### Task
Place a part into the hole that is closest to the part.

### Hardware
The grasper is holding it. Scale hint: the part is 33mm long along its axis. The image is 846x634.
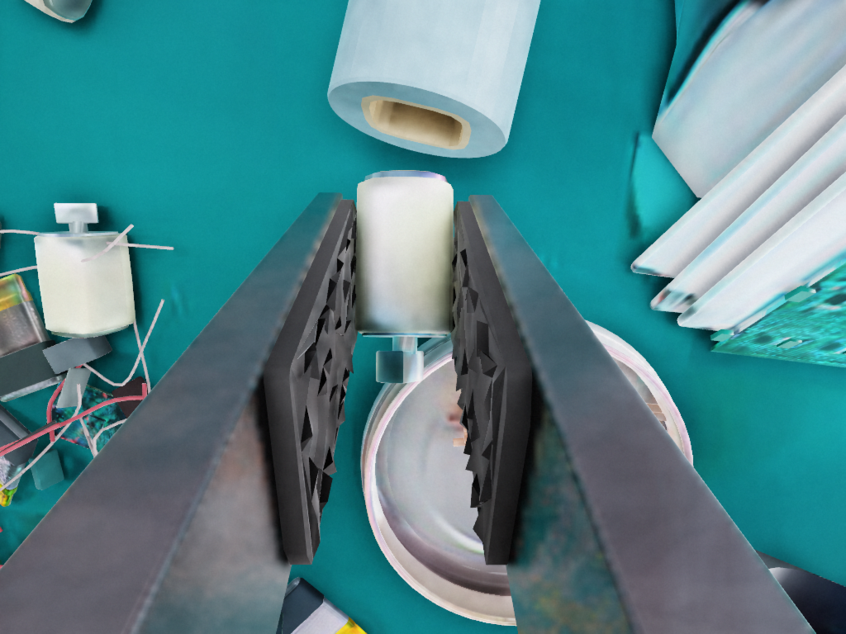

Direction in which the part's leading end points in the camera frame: [0.01, -1.00, 0.06]
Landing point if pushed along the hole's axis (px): [422, 110]
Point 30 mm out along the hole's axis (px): [379, 288]
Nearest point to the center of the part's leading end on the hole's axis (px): [401, 191]

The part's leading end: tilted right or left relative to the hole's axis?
Left

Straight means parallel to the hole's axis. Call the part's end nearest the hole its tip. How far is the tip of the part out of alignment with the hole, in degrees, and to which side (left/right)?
12 degrees, left
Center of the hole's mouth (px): [417, 125]

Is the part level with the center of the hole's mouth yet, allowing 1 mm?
No
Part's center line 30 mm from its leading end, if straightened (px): [364, 358]

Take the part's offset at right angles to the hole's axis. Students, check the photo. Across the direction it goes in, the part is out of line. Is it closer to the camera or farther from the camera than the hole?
Closer

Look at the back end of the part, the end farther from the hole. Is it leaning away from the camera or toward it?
Toward it

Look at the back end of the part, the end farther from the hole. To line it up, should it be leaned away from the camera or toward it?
Away
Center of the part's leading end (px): [405, 182]

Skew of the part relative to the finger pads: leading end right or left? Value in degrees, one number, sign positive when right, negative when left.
0
